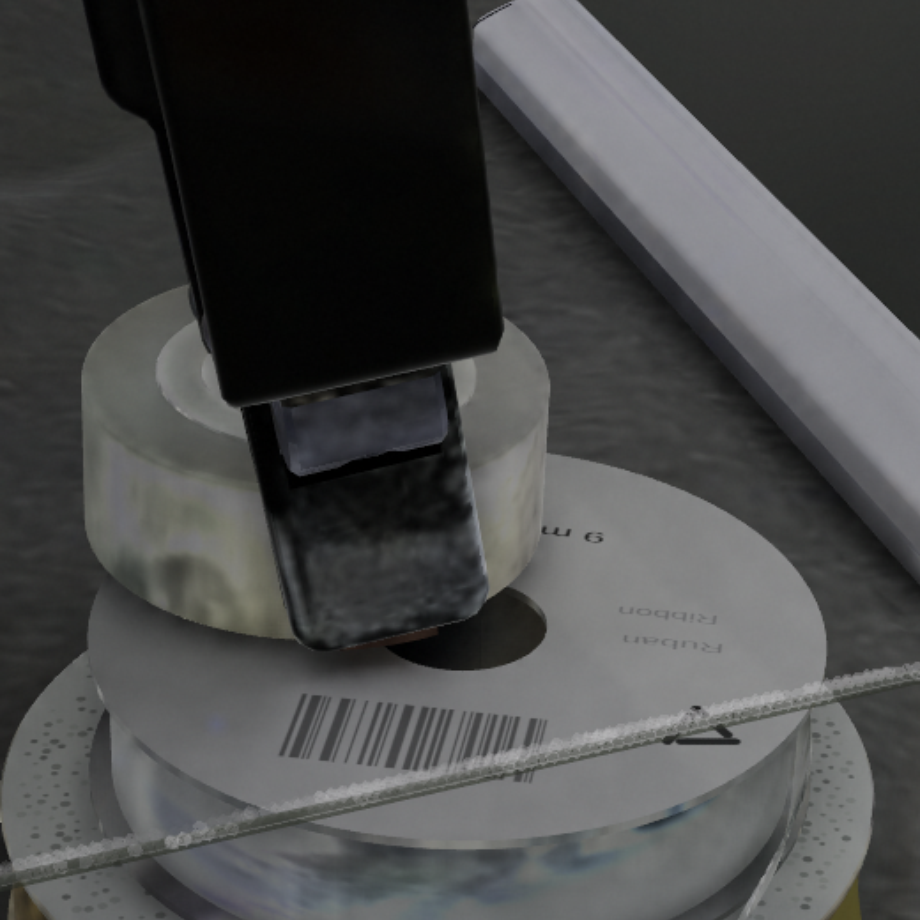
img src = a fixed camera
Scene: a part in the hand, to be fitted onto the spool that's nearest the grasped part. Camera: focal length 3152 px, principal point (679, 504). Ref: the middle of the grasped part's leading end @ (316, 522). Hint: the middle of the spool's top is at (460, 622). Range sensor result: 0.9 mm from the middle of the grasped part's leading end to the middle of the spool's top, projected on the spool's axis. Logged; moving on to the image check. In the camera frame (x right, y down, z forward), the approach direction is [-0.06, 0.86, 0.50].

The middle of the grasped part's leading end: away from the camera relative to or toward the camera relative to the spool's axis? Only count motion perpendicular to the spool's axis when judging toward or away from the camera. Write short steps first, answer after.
Lower end at (316, 522), spool at (460, 622)
Gap along the axis ≈ 0.9 mm
Pushed straight on, it lands at (316, 528)
Its miss has a component of 91.6 px away from the camera
Scale that way ≈ 4.56 px/mm
Offset = 91.6 / 4.56 = 20.1 mm
Answer: Away
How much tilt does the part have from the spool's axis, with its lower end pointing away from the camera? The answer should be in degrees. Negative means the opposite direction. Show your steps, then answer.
If it were straight, the part would be seen about 59° from end-on
It's seen about 59° from end-on
Its tail end leans 59 - 59 = 0°
Answer: 0
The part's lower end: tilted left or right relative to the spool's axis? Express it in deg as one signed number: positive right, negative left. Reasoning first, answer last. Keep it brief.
Lower end at (316, 522)
10 mm back along its center line: (317, 447)
If it were straight, that would be at (317, 447)
The difference has a component of 0.9 px right
At about 8.72 px/mm, that's 0.9 / 8.72 = 0.1 mm
Its tail end leans asin(0.1 / 10) = 1° that way, so its lower end points left
Answer: -1
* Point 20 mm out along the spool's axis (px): (465, 467)
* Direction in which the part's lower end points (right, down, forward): [-0.07, 0.86, 0.50]
